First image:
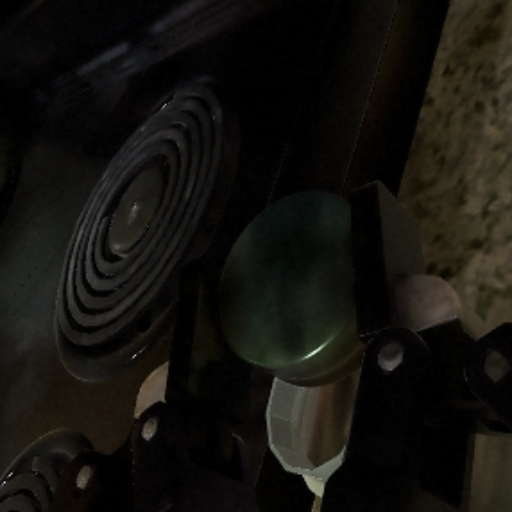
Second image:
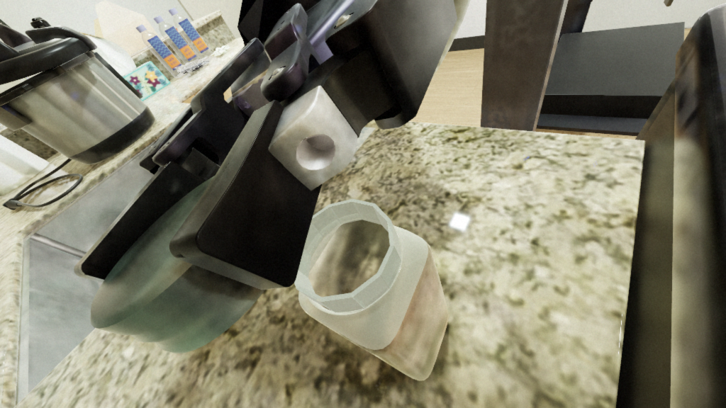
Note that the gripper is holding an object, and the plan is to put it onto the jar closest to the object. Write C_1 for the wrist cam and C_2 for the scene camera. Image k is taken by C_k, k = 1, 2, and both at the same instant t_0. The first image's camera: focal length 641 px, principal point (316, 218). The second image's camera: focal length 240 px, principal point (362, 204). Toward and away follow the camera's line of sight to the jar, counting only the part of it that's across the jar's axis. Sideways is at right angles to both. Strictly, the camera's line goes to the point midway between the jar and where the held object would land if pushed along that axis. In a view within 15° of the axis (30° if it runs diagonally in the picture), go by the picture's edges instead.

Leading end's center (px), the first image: (322, 297)
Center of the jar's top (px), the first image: (314, 399)
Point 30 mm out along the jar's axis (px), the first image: (228, 368)
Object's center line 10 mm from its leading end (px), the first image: (300, 283)
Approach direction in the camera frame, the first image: [0.69, 0.42, 0.59]
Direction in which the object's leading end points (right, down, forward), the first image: [0.54, 0.43, 0.72]
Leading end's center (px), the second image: (231, 261)
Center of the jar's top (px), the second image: (338, 243)
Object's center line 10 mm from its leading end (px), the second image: (199, 241)
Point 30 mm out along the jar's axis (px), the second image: (292, 185)
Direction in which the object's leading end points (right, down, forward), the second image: [0.47, 0.64, 0.60]
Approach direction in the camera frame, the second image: [0.32, 0.61, 0.73]
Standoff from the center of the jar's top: 18.9 mm
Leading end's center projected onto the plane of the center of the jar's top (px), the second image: (271, 285)
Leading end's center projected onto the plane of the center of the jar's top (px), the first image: (370, 321)

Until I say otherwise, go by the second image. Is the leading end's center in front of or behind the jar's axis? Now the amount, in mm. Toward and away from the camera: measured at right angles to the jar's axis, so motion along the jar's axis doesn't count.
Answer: 10.3 mm behind

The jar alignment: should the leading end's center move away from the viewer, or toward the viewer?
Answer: Toward

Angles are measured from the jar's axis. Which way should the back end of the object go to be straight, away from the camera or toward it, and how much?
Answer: Toward the camera, 12 degrees.

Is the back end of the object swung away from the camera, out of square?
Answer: Yes

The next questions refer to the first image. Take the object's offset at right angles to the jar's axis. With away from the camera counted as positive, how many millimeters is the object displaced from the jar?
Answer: -9.0 mm

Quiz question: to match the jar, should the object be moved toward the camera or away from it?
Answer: Away from it

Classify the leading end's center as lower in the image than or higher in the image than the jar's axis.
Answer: Higher
